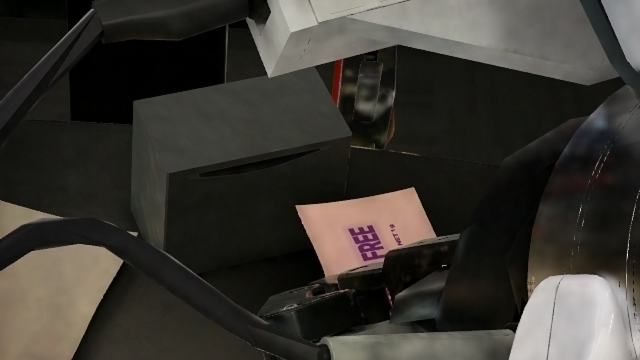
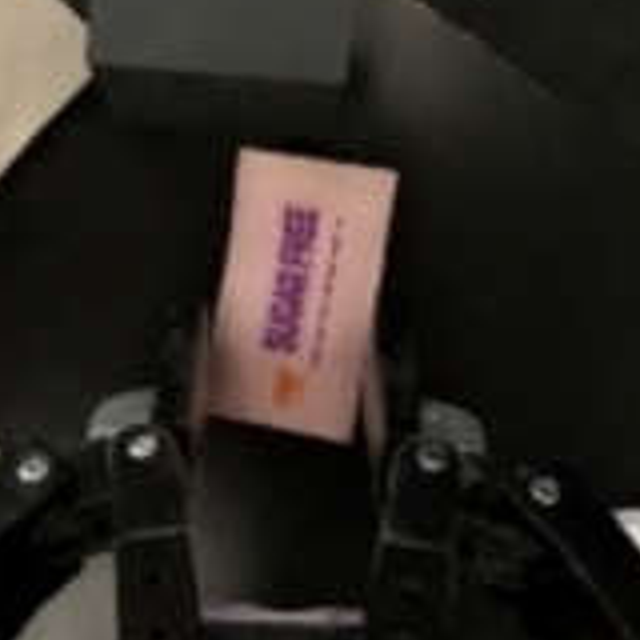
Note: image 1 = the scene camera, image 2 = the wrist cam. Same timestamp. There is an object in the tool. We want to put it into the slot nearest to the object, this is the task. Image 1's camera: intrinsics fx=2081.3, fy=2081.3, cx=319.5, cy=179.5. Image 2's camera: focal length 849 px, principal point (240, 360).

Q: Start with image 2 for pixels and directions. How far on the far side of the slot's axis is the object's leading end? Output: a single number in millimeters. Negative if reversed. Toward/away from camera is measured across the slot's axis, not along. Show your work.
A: Image 2: leading end at (318, 159), slot at (214, 80)
Image 1: leading end at (354, 197), slot at (259, 165)
Let g be the gap along the axis, d the offset away from image 2's camera, and s the offset to the right in image 2
s ≈ 24.4 mm
In image 2 it looks 14.4 mm out along the axis: 0.95 g + 0.31 d - 0.02 s = 14.4
In image 1 it looks 19.9 mm across the axis (right is positive): -0.4 d + 0.92 s = 19.9
Solving: g = 13.6 mm, d = 6.4 mm
Answer: 6.4
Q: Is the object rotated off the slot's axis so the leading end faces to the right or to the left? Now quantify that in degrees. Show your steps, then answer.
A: Leading end at (318, 159)
50 mm back along its center line: (283, 379)
If it were straight, that would be at (299, 381)
The difference has a component of 15.9 px to the left
At about 4.46 px/mm, that's 15.9 / 4.46 = 3.6 mm
Its back end leans asin(3.6 / 50) = 4° that way, so its leading end points to the right
Answer: 4 degrees right
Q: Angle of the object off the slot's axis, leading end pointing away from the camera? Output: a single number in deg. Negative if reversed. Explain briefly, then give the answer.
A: If it were straight, the object would be seen about 76° from end-on
It's seen about 77° from end-on
Its back end leans 77 - 76 = 1° further from the camera, so its leading end points nearer to the camera
Answer: -1
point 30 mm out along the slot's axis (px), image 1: (297, 238)
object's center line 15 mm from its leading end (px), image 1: (370, 235)
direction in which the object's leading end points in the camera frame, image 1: [-0.29, -0.69, 0.66]
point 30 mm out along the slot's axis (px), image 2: (202, 218)
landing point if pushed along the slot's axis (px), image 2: (323, 99)
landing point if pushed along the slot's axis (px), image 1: (337, 165)
